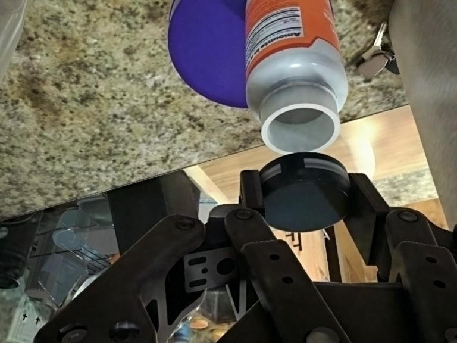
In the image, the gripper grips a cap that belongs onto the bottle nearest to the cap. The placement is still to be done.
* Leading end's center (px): (300, 181)
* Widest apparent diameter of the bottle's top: 80 px
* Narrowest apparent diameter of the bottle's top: 52 px
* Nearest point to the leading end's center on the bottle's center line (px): (305, 182)
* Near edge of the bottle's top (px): (297, 103)
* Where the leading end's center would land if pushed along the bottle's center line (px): (295, 131)
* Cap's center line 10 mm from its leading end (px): (303, 201)
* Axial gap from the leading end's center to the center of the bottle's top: 28.4 mm
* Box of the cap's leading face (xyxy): [254, 151, 347, 207]
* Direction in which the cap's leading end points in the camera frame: [0.01, -0.78, 0.63]
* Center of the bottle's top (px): (300, 131)
